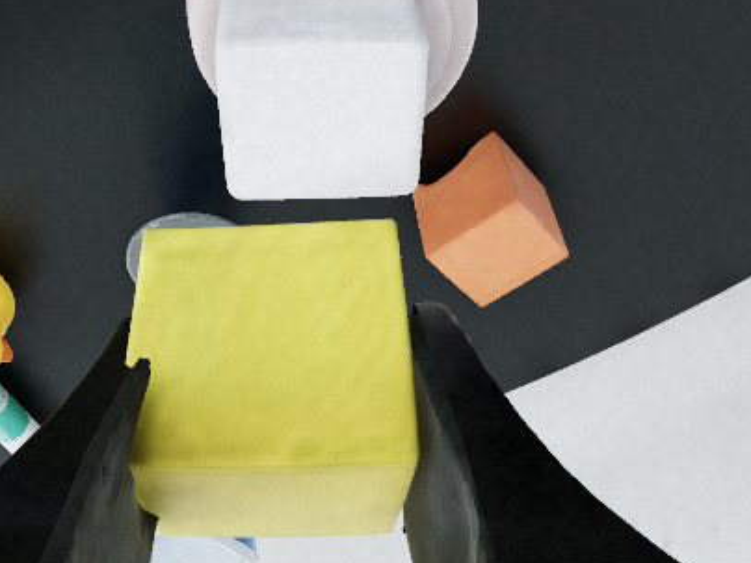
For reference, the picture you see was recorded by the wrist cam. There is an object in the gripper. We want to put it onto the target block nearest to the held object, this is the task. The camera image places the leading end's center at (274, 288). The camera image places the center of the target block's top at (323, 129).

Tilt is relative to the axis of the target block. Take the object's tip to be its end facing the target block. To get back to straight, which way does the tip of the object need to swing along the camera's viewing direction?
Away from the camera
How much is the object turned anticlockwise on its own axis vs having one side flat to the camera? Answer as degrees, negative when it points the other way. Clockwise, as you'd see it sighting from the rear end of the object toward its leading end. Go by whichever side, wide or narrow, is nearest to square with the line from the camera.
+3
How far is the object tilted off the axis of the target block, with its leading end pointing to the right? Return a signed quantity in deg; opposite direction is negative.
+1
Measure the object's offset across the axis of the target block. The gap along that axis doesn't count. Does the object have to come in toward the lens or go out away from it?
in
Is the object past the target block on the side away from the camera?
Yes
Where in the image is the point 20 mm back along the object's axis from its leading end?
(272, 411)
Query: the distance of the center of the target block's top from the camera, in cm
13.8 cm
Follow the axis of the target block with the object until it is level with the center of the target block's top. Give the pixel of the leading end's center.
(274, 186)
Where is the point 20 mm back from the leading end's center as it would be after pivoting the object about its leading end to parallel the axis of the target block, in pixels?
(273, 397)
